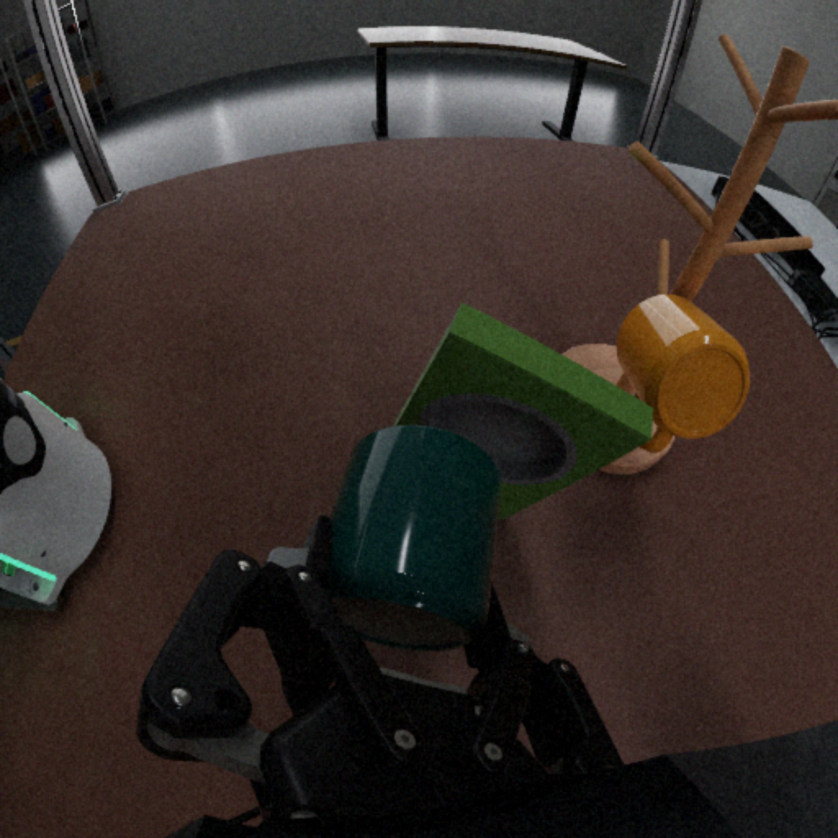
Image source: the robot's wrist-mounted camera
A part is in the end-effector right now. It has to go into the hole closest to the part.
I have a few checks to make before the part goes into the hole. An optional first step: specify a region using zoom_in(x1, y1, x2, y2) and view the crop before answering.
zoom_in(160, 240, 630, 710)
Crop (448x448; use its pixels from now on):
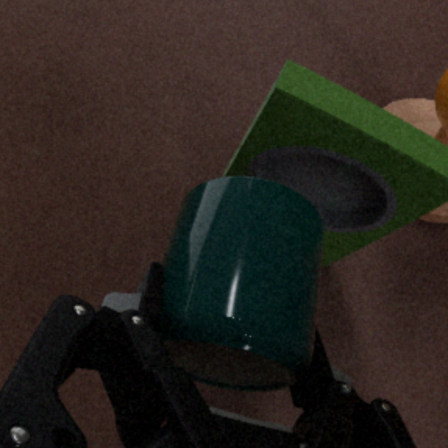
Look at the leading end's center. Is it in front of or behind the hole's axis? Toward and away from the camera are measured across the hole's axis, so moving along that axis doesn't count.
In front
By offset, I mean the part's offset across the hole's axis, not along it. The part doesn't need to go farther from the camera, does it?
Yes, it does.
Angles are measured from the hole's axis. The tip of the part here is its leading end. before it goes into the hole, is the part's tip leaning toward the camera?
no
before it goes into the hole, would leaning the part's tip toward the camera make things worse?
no
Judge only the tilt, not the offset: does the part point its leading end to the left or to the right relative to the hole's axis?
Left
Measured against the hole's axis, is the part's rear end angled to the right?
Yes
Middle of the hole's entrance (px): (320, 195)
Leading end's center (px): (251, 227)
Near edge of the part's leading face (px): (259, 176)
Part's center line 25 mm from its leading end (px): (242, 269)
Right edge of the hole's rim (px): (383, 215)
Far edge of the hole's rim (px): (308, 222)
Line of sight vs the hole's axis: 60°
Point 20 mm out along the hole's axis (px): (311, 226)
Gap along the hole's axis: 37.5 mm
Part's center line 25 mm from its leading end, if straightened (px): (234, 272)
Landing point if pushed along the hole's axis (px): (273, 166)
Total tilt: 16°
